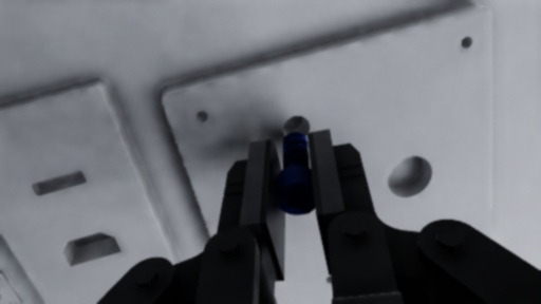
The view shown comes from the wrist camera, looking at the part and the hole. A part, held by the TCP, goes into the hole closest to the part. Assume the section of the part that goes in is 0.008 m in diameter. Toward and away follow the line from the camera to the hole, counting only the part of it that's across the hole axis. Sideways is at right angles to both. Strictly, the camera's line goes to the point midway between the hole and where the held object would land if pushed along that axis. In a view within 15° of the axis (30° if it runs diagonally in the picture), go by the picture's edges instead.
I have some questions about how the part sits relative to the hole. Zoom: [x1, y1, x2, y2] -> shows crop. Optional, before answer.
[260, 110, 370, 220]
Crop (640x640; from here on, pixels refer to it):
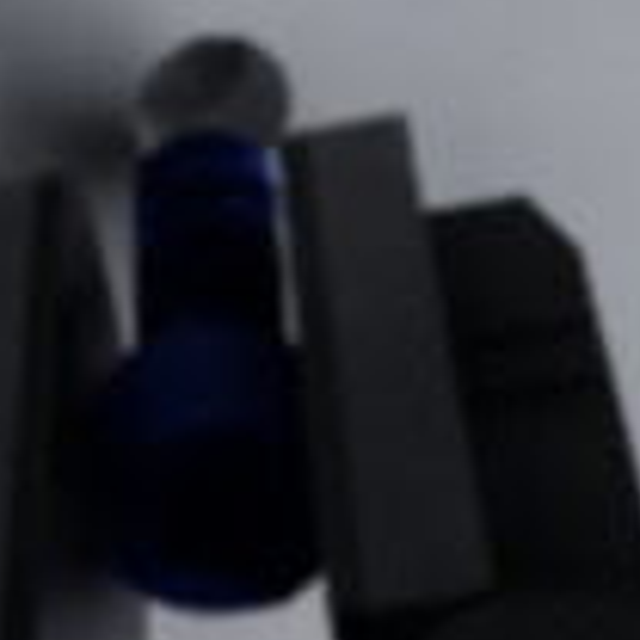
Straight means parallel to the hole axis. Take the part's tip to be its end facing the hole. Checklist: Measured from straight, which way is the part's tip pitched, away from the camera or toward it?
The tip is pitched 5° toward the camera.
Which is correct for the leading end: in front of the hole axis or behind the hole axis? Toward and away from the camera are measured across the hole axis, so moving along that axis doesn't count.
behind
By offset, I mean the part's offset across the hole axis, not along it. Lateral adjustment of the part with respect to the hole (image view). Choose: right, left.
Right
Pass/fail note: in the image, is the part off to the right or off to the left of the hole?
Off to the left
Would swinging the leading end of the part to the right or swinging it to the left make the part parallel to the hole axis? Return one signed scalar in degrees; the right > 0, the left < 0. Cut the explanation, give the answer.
-15
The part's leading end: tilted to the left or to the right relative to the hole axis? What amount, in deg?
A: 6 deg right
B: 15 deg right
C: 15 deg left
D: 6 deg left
B
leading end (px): [204, 186]
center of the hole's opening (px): [213, 110]
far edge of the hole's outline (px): [246, 170]
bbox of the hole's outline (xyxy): [138, 37, 287, 180]
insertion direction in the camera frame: [-0.17, -0.43, 0.89]
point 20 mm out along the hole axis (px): [300, 259]
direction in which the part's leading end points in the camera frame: [0.02, -0.60, 0.80]
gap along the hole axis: 4.2 mm
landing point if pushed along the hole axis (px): [189, 157]
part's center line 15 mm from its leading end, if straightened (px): [268, 304]
